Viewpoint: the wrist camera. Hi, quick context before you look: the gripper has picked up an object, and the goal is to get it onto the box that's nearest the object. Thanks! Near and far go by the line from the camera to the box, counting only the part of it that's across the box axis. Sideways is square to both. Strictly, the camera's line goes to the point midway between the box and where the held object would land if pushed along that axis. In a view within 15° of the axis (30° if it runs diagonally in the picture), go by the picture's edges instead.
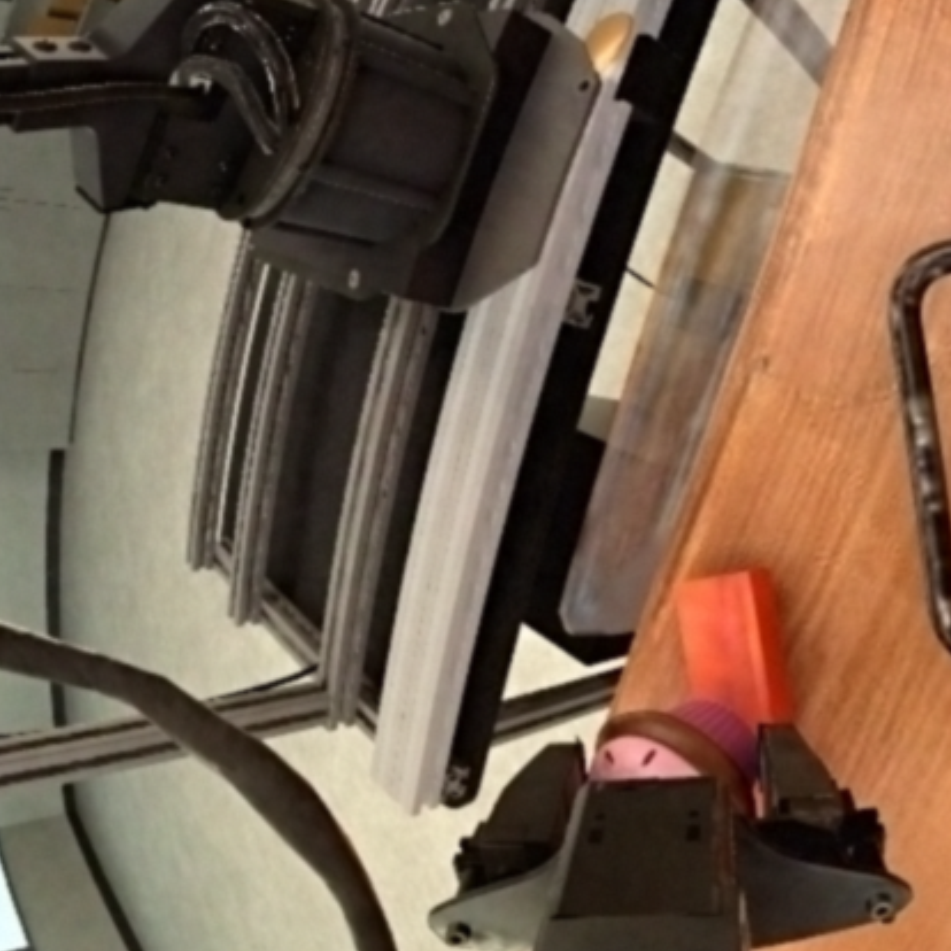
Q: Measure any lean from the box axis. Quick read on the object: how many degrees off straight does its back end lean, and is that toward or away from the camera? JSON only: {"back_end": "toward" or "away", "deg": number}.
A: {"back_end": "away", "deg": 13}
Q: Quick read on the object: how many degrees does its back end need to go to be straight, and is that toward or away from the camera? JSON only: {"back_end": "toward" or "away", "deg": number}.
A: {"back_end": "toward", "deg": 13}
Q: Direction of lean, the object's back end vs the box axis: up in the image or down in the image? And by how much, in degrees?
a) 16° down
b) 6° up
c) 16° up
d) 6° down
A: a
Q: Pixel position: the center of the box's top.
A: (733, 723)
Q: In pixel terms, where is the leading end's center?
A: (717, 740)
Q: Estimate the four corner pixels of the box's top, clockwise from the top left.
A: (671, 583), (748, 569), (793, 861), (717, 857)
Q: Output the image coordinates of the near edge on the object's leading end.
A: (753, 725)
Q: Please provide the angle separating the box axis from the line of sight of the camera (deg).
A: 32°
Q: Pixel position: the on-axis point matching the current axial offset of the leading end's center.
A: (716, 732)
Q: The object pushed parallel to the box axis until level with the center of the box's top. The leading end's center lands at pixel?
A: (734, 731)
